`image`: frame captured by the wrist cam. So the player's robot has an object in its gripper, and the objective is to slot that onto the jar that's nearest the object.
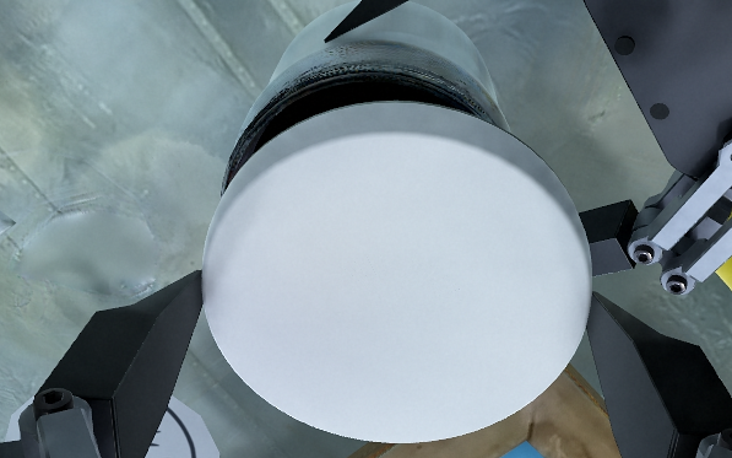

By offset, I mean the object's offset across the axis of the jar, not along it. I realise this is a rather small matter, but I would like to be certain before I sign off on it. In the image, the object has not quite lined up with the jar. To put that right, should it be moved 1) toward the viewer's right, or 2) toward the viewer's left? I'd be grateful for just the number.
2
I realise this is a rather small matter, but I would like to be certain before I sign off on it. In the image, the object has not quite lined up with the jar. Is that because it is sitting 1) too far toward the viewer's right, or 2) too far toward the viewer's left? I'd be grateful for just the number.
1
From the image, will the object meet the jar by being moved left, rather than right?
Yes
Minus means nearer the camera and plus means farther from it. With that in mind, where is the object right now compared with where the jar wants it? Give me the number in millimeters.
-4.4 mm
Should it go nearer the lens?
No
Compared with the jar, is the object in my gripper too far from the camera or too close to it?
It's too close to the camera.
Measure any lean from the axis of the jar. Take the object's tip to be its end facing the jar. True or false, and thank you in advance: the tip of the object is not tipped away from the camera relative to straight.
True
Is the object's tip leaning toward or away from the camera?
It's leaning toward the camera.
